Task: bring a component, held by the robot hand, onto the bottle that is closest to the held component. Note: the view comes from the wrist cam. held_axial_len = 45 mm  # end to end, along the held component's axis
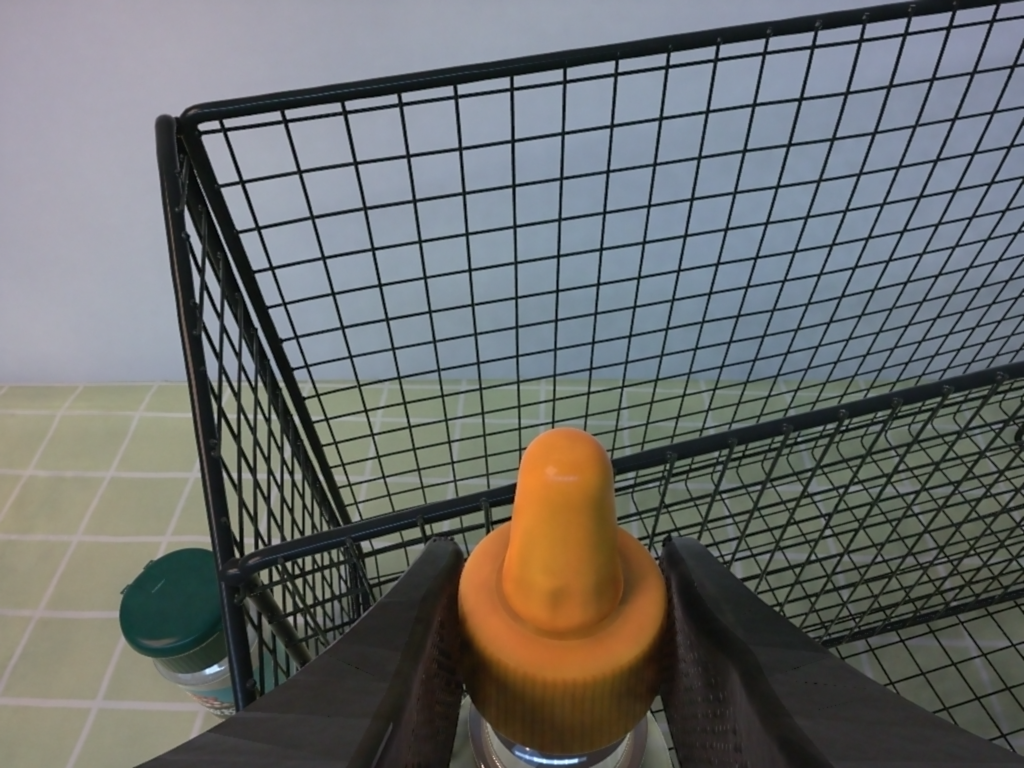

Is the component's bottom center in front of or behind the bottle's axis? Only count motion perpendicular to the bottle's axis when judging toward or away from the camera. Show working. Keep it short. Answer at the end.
Bottom at (559, 656), bottle at (558, 710)
Gap along the axis ≈ 18.6 mm
Pushed straight on, it lands at (557, 694)
Its miss has a component of 16.2 px away from the viewer
Scale that way ≈ 5.93 px/mm
Offset = 16.2 / 5.93 = 2.7 mm
Answer: Behind

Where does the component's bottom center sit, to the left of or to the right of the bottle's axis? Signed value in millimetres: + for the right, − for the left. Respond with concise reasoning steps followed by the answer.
Bottom at (559, 656), bottle at (558, 710)
Gap along the axis ≈ 18.6 mm
Pushed straight on, it lands at (557, 694)
Its miss has a component of 1.1 px to the left
Scale that way ≈ 5.66 px/mm
Offset = 1.1 / 5.66 = 0.2 mm
Answer: -0.2

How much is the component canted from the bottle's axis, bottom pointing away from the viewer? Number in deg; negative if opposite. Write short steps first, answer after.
If it were straight, the component would be seen about 20° from end-on
It's seen about 33° from end-on
Its upper end leans 33 - 20 = 13° away from the viewer, so its bottom points toward the viewer
Answer: -13
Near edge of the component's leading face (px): (553, 757)
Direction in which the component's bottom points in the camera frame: [0.02, 0.82, 0.58]
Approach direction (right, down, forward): [0.03, 0.66, 0.75]
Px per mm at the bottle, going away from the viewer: 6.0
